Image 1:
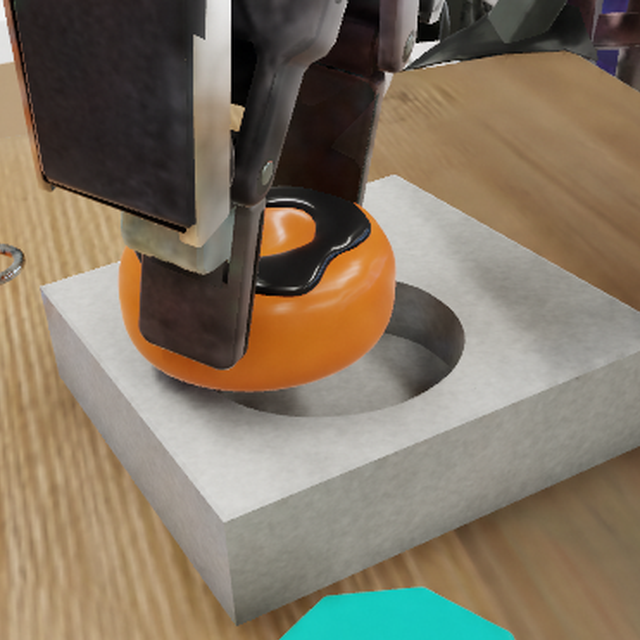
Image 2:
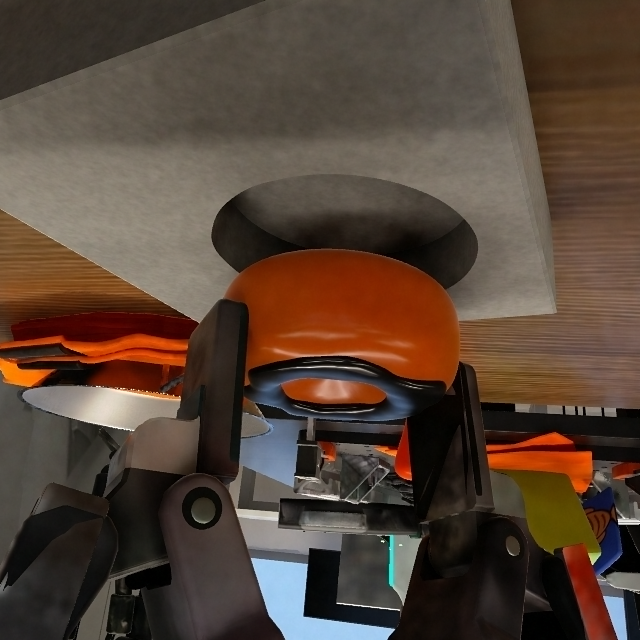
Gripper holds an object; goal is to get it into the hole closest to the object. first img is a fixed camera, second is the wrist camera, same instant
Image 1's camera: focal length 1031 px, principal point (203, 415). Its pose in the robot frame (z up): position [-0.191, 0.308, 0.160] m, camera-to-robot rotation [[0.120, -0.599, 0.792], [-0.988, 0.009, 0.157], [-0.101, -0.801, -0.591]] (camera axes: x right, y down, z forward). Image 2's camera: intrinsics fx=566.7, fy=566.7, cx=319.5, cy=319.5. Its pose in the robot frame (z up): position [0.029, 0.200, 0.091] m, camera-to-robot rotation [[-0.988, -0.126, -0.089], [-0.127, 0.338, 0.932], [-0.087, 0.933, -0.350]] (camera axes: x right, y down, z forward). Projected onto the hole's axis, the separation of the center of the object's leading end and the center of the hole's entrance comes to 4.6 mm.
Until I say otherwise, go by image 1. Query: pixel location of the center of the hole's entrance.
(326, 339)
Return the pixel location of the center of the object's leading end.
(258, 328)
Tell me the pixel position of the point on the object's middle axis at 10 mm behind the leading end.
(256, 290)
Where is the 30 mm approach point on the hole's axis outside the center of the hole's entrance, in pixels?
(322, 221)
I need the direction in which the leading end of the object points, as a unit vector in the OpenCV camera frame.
[0.07, 0.80, 0.60]
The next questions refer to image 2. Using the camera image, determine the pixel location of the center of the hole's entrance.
(343, 254)
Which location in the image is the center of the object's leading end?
(340, 298)
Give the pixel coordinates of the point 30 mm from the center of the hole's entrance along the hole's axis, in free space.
(333, 378)
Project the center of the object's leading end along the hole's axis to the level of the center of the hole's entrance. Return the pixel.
(341, 282)
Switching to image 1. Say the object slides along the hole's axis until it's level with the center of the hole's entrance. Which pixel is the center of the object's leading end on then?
(259, 345)
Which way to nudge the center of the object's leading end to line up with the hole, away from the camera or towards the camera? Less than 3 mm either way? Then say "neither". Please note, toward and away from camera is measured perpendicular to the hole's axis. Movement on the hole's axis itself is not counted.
neither
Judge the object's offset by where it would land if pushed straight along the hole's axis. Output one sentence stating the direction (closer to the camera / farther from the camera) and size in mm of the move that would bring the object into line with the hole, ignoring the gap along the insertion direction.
Move it 0.7 mm farther from the camera.
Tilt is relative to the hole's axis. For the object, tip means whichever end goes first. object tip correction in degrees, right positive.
2
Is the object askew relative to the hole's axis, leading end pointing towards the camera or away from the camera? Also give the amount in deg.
1 degree away
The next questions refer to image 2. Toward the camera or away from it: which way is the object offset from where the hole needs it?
Away
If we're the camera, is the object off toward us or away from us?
away from us
